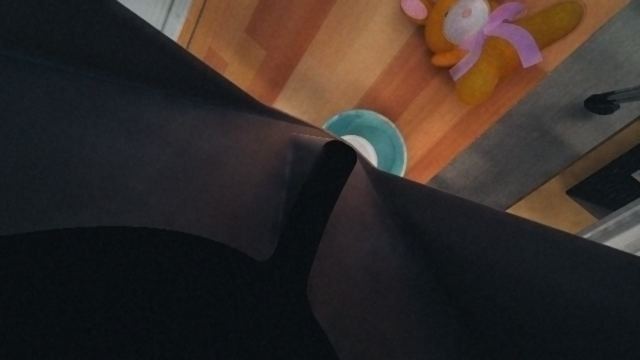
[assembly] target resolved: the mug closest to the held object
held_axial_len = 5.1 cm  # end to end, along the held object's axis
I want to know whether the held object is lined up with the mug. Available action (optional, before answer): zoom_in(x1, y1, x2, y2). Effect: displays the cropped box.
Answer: zoom_in(270, 70, 450, 250)
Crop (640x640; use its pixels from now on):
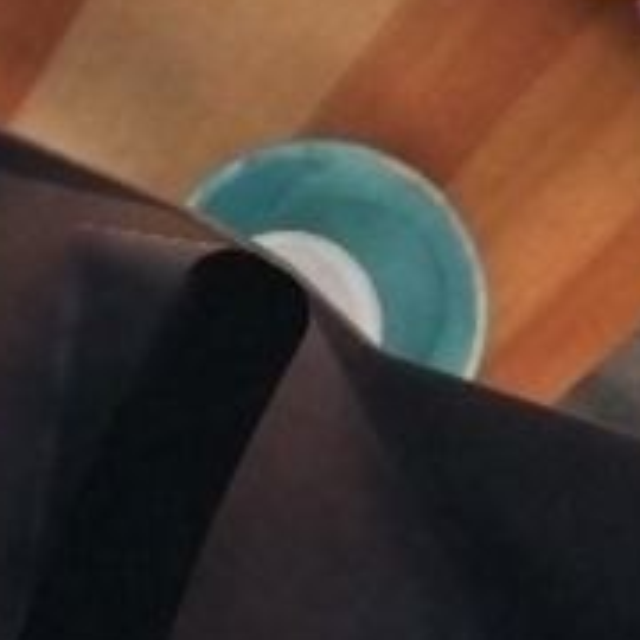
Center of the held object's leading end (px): (288, 325)
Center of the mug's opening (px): (302, 317)
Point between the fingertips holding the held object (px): (155, 369)
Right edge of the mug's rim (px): (475, 324)
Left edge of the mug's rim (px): (154, 312)
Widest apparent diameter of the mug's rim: 322 px
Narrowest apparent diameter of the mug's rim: 318 px
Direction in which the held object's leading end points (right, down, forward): [0.42, -0.23, 0.88]

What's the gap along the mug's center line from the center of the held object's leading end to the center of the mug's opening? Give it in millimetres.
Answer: Can't tell exactly when looking along the axis: about 0 to 14 mm. A look from the side would help.
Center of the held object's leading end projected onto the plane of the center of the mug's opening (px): (303, 319)

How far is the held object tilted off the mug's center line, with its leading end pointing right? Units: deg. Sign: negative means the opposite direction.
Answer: 4

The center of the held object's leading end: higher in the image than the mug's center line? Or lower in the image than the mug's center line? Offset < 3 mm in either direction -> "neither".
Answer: neither
